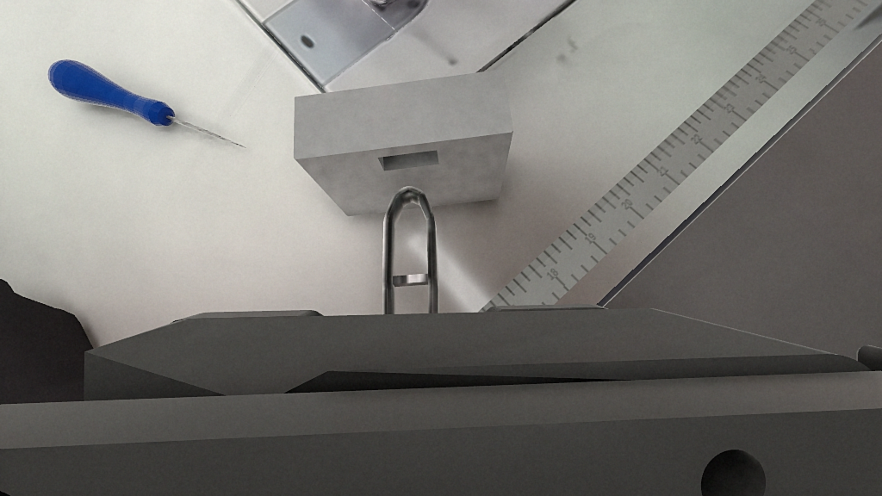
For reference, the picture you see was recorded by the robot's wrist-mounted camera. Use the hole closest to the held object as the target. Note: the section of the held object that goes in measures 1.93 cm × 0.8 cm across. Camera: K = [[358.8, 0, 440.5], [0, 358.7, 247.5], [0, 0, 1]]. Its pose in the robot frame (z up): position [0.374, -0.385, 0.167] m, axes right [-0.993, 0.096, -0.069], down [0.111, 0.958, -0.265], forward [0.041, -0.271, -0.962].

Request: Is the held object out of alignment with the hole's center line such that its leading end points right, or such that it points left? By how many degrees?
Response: Right, 5°

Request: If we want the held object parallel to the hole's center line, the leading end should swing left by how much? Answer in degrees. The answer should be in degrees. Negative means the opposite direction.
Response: 5

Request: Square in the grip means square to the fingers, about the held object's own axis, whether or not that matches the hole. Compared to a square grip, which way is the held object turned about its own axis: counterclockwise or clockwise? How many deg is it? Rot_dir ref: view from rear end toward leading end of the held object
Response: Counterclockwise, 8°

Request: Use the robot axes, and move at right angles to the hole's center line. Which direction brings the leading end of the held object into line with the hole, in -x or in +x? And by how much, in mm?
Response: -x, 1.8 mm

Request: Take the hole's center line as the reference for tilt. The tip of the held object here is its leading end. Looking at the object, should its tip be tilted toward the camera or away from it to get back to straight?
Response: toward

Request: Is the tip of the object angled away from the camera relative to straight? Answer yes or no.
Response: yes

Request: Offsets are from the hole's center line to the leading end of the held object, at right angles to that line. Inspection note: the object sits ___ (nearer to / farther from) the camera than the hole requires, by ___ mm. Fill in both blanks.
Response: Farther from, 12.1 mm
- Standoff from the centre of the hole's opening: 6.7 mm
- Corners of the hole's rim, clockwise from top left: [377, 157], [436, 150], [439, 164], [384, 170]

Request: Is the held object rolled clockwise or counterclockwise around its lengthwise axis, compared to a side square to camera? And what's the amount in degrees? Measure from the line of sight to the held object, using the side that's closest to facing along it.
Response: Counterclockwise, 10°
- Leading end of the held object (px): [410, 191]
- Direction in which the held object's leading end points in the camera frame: [-0.02, -0.93, 0.38]

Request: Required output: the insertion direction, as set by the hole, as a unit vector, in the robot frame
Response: [0.00, -1.00, 0.00]

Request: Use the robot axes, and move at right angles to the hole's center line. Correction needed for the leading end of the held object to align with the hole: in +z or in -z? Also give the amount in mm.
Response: +z, 12.0 mm
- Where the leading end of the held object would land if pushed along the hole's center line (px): [409, 176]
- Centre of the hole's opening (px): [409, 160]

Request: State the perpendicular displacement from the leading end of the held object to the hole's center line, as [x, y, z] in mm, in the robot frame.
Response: [-1.8, 0.0, 12.0]
